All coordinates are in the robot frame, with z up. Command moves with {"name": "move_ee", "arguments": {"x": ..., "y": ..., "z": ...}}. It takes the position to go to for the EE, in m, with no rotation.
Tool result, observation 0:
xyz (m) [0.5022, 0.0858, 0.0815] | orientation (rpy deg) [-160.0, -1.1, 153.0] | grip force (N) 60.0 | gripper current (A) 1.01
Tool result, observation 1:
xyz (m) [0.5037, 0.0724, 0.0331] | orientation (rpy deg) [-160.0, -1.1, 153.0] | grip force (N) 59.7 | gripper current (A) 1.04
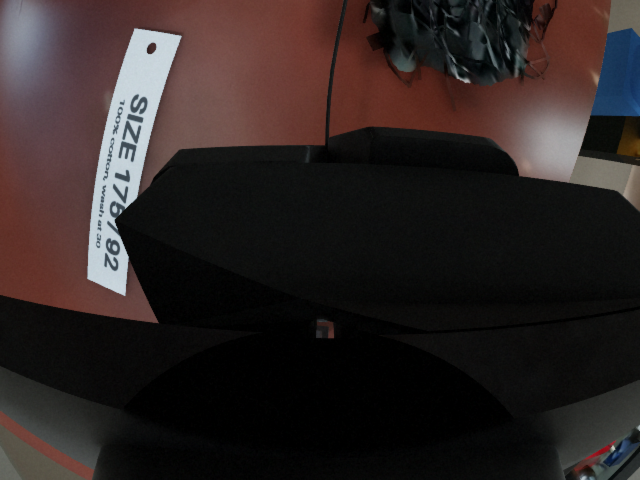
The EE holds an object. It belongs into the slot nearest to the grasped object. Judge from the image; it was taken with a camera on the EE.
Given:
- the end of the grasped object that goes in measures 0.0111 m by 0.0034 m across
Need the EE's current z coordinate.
0.0331

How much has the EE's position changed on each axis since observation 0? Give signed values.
[0.0015, -0.0134, -0.0484]
